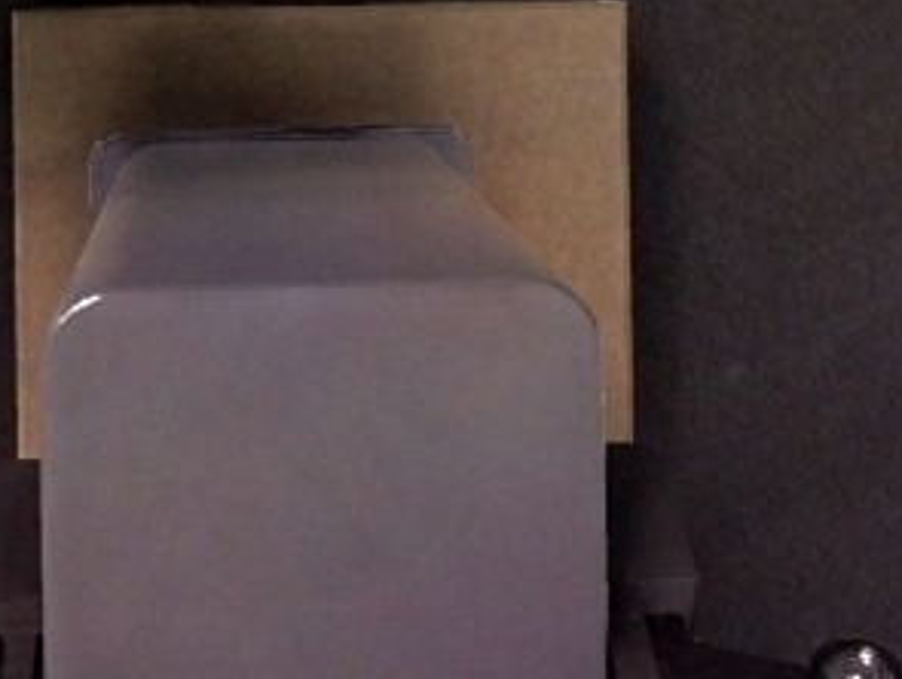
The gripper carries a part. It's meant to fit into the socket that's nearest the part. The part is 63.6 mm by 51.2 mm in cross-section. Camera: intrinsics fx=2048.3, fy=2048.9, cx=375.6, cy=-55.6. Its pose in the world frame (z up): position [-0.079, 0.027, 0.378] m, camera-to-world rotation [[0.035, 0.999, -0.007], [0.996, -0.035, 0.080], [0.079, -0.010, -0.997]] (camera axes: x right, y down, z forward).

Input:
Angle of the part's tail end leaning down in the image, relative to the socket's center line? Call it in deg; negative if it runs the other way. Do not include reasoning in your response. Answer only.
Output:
0
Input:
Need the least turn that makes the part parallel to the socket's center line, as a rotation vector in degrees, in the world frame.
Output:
[0, 0, 0]
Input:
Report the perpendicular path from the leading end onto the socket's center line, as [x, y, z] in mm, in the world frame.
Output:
[2.6, -0.6, 0.0]
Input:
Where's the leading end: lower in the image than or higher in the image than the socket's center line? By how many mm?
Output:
Higher, 2.6 mm
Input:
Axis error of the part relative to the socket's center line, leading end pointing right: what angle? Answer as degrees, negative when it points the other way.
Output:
0
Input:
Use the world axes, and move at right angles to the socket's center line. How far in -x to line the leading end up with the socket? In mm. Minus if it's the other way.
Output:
-2.6
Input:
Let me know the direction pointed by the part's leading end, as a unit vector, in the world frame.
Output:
[0.00, 0.01, -1.00]
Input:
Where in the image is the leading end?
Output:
(285,363)
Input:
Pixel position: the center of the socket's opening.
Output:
(276,353)
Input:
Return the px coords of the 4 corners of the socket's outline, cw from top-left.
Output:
(88,131), (455,123), (462,573), (95,588)
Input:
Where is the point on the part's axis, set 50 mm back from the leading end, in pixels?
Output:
(298,452)
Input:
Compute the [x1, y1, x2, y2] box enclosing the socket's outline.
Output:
[88, 123, 462, 588]
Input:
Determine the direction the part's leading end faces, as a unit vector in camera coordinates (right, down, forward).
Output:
[-0.07, 0.01, 1.00]
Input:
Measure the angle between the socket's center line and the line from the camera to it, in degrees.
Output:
11°
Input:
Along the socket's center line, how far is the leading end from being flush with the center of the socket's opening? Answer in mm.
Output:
Hard to tell when looking along the axis: probably 7 to 38 mm. A look from the side would help.
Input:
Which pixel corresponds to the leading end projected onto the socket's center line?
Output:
(281,383)
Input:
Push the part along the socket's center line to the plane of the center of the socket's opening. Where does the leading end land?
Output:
(280,335)
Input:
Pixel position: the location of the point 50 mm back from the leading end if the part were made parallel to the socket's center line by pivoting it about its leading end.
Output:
(301,452)
